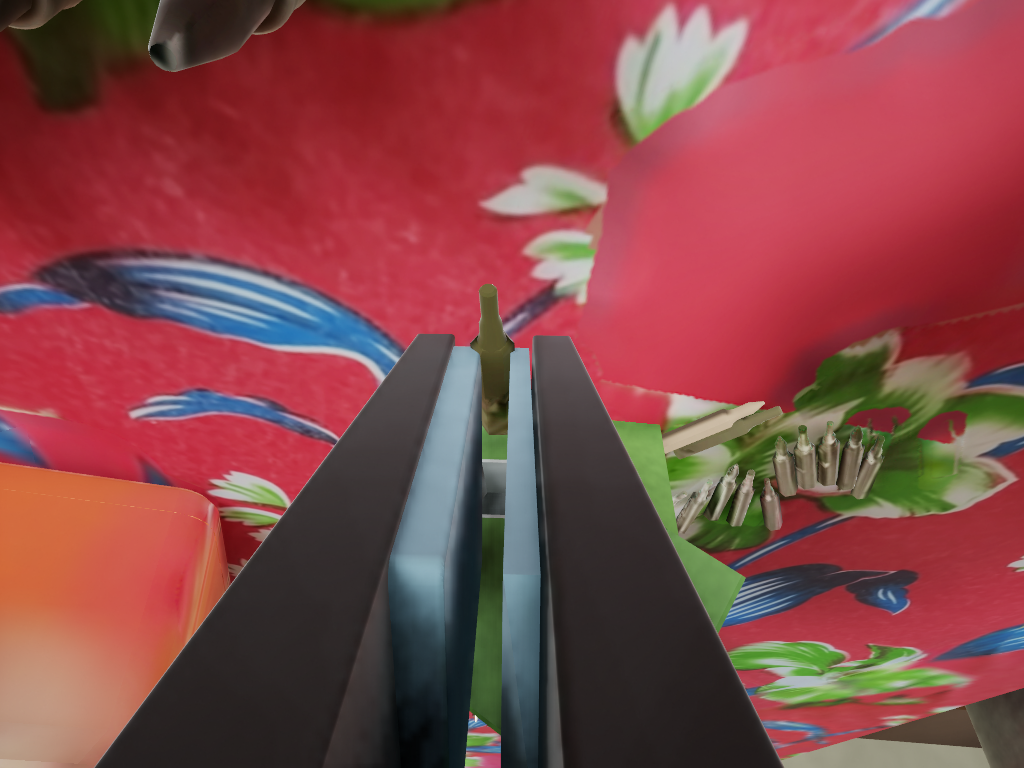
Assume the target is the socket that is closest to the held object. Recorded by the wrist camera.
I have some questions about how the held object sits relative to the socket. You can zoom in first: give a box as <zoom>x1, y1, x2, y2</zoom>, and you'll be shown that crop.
<zoom>360, 280, 690, 610</zoom>
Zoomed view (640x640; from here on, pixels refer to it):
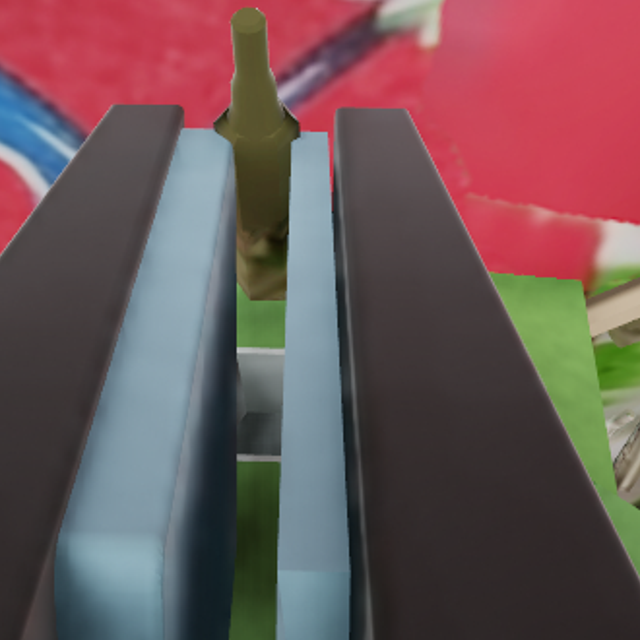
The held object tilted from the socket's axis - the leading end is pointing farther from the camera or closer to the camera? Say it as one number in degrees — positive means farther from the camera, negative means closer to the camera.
-8
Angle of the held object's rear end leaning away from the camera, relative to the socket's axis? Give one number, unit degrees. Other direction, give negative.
8
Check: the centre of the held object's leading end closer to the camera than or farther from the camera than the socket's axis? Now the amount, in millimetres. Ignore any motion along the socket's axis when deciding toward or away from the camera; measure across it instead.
Farther, 4 mm
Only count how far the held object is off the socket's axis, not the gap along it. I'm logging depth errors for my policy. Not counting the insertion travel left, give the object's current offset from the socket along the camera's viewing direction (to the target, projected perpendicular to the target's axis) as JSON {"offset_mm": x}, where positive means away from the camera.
{"offset_mm": 4}
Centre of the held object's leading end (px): [269, 279]
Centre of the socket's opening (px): [270, 403]
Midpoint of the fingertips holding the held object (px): [258, 347]
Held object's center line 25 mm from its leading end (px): [248, 16]
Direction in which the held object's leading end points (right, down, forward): [0.02, 0.57, 0.82]
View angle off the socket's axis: 18 degrees
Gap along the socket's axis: 15 mm
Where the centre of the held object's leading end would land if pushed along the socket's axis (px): [276, 356]
